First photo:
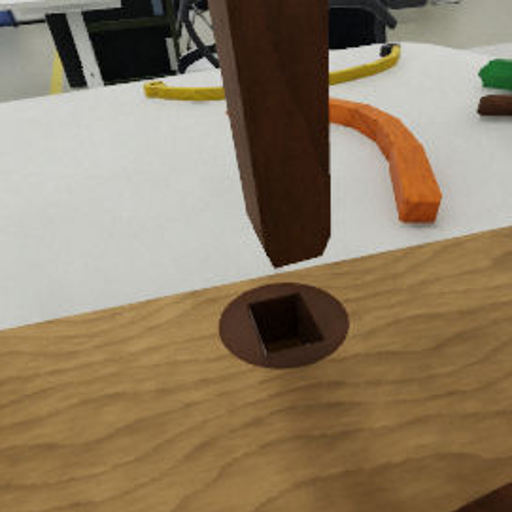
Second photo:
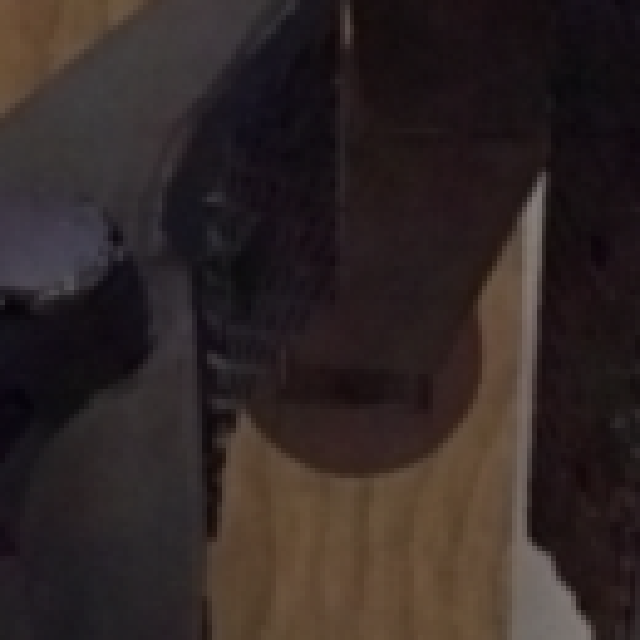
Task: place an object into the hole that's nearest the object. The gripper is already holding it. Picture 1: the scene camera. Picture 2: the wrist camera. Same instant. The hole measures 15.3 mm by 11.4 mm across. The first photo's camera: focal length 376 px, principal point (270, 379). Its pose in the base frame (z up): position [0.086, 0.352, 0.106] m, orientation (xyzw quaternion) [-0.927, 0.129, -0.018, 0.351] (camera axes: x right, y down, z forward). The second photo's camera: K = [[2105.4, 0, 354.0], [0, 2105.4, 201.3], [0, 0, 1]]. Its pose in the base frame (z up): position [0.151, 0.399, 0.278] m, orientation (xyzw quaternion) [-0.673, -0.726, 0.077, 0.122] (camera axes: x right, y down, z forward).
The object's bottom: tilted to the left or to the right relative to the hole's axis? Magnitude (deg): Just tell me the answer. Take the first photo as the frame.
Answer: 4 deg right

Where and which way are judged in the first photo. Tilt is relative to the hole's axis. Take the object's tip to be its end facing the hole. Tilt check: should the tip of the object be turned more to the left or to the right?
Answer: left

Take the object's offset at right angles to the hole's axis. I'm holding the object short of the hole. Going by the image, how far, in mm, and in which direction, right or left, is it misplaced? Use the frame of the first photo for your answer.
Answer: 2 mm, right

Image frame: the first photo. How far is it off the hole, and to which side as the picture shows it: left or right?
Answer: 2 mm to the right
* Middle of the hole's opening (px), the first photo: (283, 321)
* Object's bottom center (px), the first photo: (288, 245)
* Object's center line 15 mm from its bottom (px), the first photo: (278, 154)
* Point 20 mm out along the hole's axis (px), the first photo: (279, 232)
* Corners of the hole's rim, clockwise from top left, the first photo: (248, 304), (298, 294), (321, 339), (265, 352)
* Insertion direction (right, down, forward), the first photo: [0.06, 0.66, 0.75]
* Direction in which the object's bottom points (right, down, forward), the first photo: [0.13, 0.65, 0.75]
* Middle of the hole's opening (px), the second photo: (356, 349)
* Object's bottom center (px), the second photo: (365, 327)
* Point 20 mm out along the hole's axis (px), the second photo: (371, 307)
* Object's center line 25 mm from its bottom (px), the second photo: (394, 247)
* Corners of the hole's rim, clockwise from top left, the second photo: (288, 290), (431, 302), (425, 408), (279, 397)
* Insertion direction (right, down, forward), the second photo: [-0.07, 0.28, 0.96]
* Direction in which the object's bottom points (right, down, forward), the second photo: [-0.10, 0.35, 0.93]
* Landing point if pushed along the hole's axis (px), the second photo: (353, 362)
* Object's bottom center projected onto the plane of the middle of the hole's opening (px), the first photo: (290, 320)

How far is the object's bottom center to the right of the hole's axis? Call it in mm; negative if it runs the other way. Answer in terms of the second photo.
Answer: 0
